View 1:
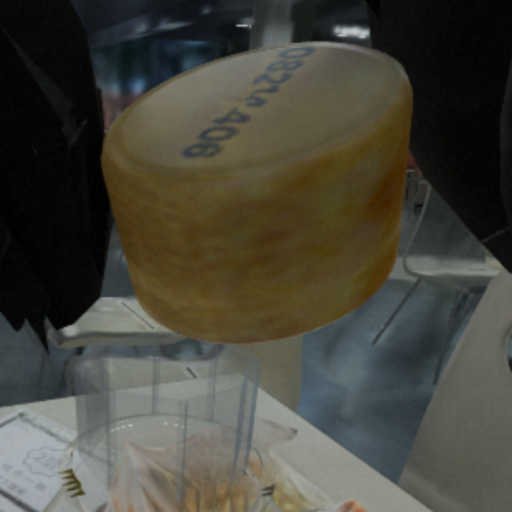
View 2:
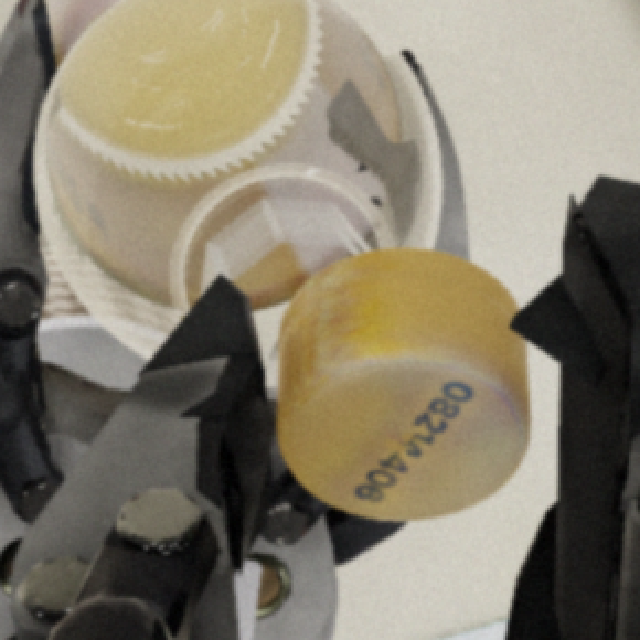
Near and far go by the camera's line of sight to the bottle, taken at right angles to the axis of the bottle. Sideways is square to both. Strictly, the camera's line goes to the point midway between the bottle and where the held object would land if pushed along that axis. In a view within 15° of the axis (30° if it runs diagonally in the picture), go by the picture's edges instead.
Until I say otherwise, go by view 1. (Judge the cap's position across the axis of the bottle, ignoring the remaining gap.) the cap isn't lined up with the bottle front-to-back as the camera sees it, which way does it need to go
forward, toward the camera

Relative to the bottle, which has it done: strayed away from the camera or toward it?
away

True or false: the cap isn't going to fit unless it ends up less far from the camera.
True

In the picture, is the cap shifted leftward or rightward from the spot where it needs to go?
It's shifted rightward.

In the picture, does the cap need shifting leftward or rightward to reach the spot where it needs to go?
It needs shifting leftward.

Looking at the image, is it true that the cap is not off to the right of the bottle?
No

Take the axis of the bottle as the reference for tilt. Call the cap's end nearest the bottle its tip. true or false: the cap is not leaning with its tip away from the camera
false

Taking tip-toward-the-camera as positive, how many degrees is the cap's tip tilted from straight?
-22 degrees

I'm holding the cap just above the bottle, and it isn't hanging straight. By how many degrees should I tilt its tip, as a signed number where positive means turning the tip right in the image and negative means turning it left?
-11°

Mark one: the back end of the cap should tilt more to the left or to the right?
right
